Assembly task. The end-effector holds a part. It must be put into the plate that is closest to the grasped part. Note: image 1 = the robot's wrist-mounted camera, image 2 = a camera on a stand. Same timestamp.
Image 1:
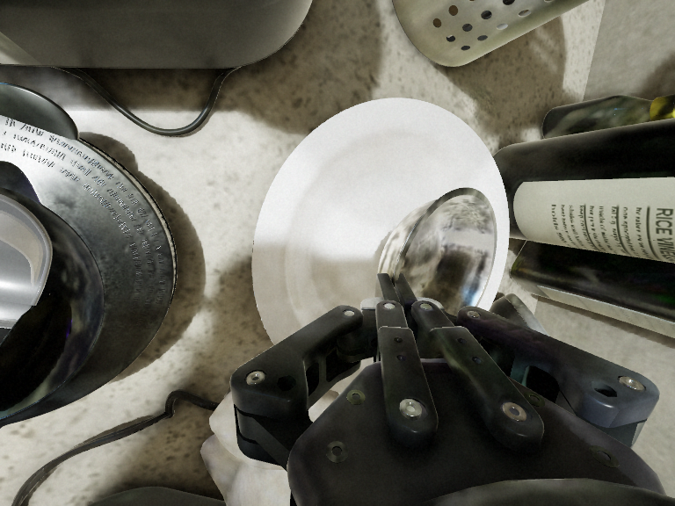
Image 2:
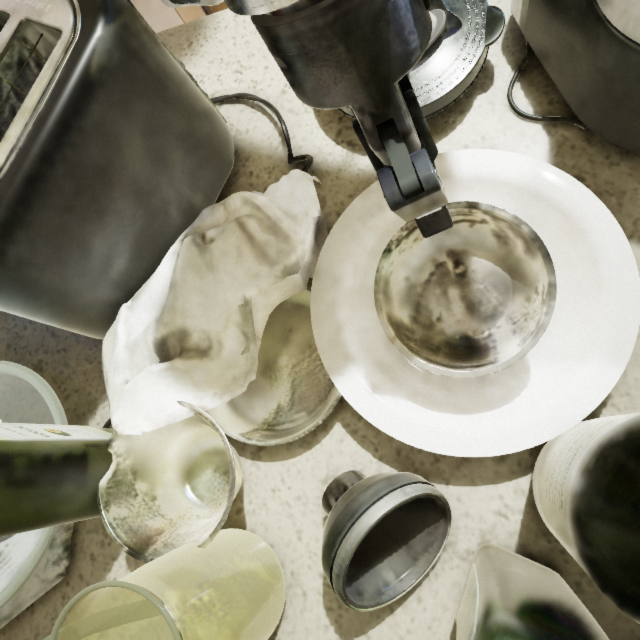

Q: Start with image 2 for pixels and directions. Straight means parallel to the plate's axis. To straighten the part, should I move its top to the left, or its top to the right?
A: Top to the right
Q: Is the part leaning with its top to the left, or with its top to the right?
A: Top to the left
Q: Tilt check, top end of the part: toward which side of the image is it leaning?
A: Left
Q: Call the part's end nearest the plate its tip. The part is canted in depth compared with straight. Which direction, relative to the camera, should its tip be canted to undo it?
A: Toward the camera
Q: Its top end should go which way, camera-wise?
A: Away from the camera.
